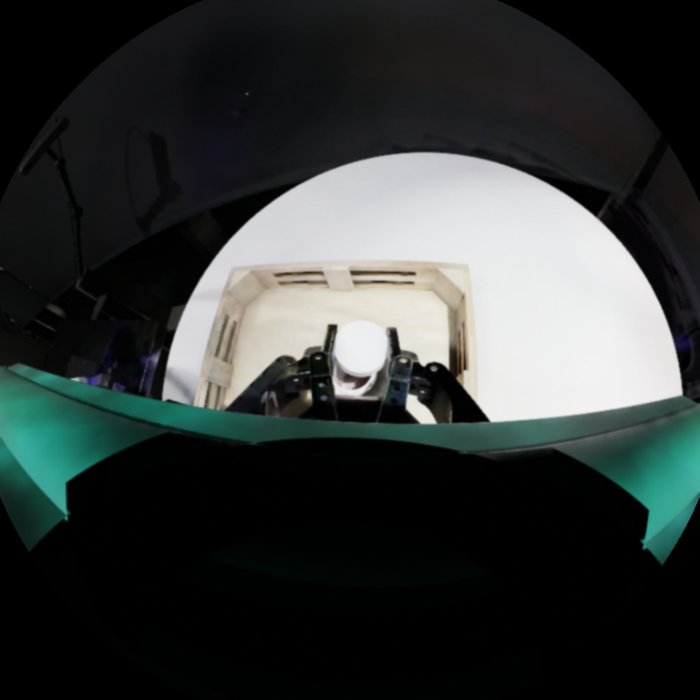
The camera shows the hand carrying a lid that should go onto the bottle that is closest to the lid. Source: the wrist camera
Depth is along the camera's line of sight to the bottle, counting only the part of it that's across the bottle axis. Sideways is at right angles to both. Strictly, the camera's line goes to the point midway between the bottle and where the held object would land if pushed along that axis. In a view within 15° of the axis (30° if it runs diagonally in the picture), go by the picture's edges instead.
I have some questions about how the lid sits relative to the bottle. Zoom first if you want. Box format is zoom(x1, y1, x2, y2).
zoom(300, 280, 420, 400)
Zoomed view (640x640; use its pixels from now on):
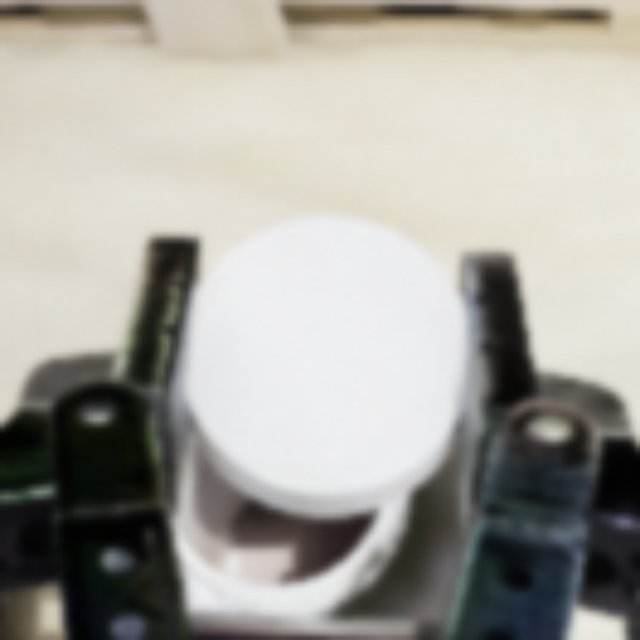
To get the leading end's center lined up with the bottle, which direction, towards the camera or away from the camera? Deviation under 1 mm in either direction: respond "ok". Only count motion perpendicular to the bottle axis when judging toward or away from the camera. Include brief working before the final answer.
Leading end at (326, 376), bottle at (274, 476)
Gap along the axis ≈ 5.2 mm
Pushed straight on, it lands at (330, 388)
Its miss has a component of 54.1 px away from the camera
Scale that way ≈ 6.7 px/mm
Offset = 54.1 / 6.7 = 8.1 mm
=> towards
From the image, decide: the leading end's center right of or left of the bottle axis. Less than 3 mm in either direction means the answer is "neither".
right
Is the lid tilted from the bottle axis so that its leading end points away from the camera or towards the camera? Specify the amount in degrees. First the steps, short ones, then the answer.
Leading end at (326, 376)
10 mm back along its center line: (327, 352)
If it were straight, that would be at (316, 352)
The difference has a component of 4.3 px towards the camera
At about 7.05 px/mm, that's 4.3 / 7.05 = 0.6 mm
Its upper end leans asin(0.6 / 10) = 3° that way, so its leading end points away from the camera
=> 3° away
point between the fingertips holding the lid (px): (328, 298)
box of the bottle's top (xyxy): [154, 358, 397, 599]
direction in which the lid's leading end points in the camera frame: [0.02, 0.32, 0.95]
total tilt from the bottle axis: 8°
